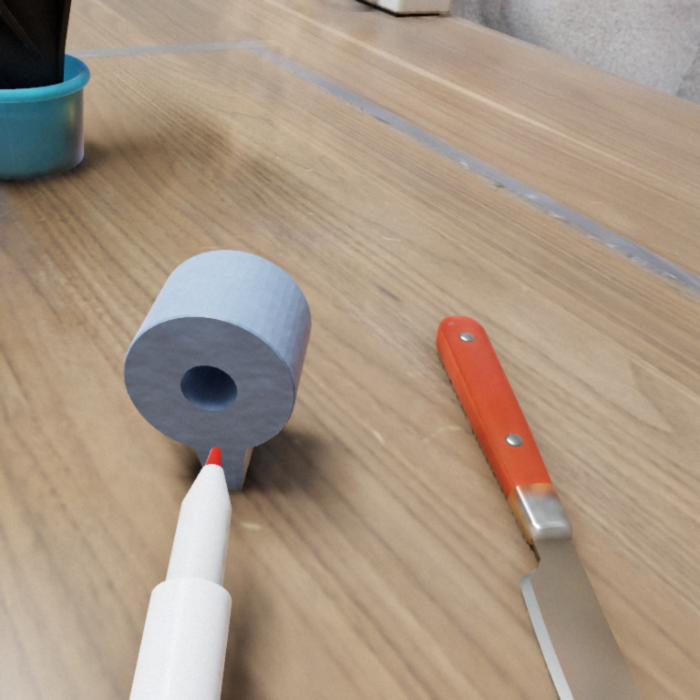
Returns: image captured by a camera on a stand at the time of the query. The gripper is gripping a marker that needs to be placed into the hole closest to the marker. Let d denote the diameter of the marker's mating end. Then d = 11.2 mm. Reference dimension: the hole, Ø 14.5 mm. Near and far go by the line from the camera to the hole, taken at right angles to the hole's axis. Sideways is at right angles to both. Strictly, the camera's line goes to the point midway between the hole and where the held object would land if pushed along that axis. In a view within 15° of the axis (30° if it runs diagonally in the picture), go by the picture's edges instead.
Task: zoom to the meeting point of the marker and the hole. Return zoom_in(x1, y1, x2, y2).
zoom_in(100, 320, 380, 600)
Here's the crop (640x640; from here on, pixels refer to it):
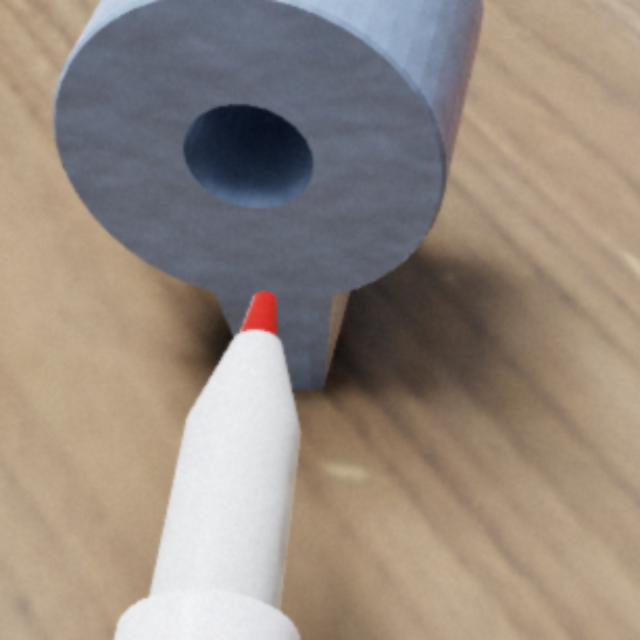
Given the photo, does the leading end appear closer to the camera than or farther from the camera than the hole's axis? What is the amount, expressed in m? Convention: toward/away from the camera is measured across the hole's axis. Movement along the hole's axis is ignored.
farther, 0.001 m
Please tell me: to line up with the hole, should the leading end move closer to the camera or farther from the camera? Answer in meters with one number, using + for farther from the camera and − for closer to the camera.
-0.001
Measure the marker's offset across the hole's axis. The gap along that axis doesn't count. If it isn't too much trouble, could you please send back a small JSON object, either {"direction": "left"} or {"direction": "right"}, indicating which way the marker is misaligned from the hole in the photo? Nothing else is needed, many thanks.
{"direction": "right"}
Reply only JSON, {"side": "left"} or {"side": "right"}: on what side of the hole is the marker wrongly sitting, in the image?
{"side": "right"}
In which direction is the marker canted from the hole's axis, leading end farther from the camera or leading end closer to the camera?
closer
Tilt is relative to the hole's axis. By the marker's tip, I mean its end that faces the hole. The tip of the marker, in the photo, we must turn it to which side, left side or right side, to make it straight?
right
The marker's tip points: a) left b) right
a
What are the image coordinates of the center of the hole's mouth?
x=248, y=157
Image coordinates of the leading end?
x=266, y=291
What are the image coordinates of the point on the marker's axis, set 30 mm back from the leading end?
x=223, y=549
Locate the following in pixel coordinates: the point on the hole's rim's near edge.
x=265, y=109
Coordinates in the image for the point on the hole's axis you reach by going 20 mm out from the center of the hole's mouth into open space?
x=201, y=279
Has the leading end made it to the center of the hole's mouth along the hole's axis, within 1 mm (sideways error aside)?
no
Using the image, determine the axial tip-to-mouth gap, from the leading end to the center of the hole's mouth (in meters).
0.017 m
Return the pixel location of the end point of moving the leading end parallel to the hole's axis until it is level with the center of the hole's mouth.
x=301, y=185
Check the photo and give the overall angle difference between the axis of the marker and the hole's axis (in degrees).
9°
